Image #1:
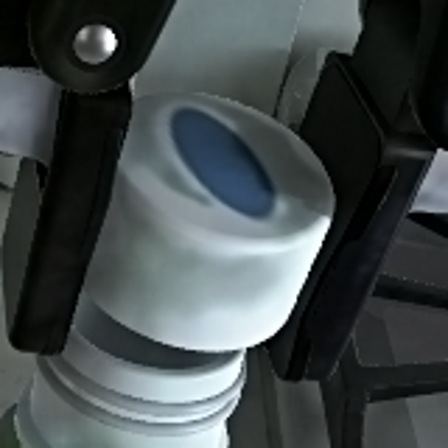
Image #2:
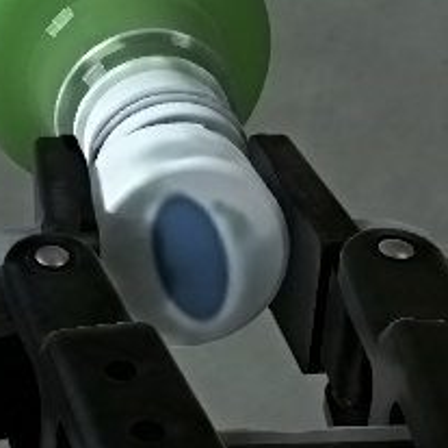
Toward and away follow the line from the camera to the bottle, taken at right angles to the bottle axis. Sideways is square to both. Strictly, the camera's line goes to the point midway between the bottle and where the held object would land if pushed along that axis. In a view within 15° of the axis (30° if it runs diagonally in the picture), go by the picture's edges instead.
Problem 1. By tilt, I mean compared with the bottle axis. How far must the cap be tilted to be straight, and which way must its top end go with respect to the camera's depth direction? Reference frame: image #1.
8 degrees, top end away from the camera
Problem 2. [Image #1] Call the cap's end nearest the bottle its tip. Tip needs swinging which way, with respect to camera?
Toward the camera.
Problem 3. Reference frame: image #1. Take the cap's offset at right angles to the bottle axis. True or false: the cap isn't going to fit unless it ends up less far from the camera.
True
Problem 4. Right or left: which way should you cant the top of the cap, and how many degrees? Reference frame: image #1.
Left, 6 degrees
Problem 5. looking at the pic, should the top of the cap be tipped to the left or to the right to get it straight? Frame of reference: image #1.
left
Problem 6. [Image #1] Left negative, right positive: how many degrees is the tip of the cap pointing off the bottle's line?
-6°
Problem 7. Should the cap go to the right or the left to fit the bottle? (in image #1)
It should go to the left.
